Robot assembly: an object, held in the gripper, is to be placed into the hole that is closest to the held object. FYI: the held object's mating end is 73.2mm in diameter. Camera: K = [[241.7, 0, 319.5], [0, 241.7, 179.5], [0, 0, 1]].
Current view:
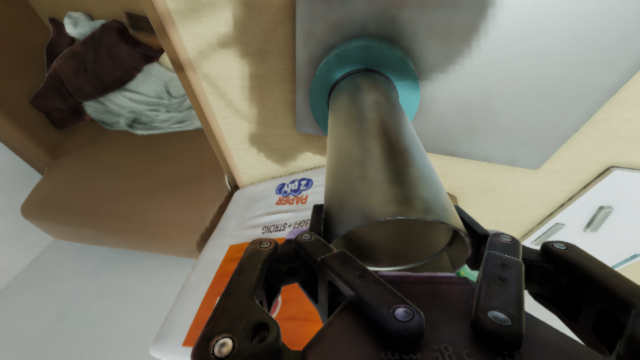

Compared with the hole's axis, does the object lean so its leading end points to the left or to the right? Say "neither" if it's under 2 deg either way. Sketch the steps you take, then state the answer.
Leading end at [361, 104]
50 mm back along its center line: [366, 128]
If it were straight, that would be at [359, 130]
The difference has a component of 7.0 px to the right
At about 1.04 px/mm, that's 7.0 / 1.04 = 6.7 mm
Its tail end leans asin(6.7 / 50) = 8° that way, so its leading end points to the left
So: left

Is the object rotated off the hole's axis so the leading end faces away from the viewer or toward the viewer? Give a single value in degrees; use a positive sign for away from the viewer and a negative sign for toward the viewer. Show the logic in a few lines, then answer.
Leading end at [361, 104]
50 mm back along its center line: [366, 128]
If it were straight, that would be at [359, 130]
The difference has a component of 2.0 px toward the viewer
At about 0.87 px/mm, that's 2.0 / 0.87 = 2.3 mm
Its tail end leans asin(2.3 / 50) = 3° that way, so its leading end points away from the viewer
So: 3

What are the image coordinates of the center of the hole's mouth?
[362, 104]

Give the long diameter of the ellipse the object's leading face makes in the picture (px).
67

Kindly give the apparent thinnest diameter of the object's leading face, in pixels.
59

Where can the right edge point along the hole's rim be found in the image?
[395, 106]

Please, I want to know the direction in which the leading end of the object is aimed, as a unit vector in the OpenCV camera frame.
[0.03, -0.68, 0.73]

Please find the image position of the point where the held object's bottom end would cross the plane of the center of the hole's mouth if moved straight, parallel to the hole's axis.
[361, 100]

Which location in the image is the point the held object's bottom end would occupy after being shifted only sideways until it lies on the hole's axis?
[361, 108]
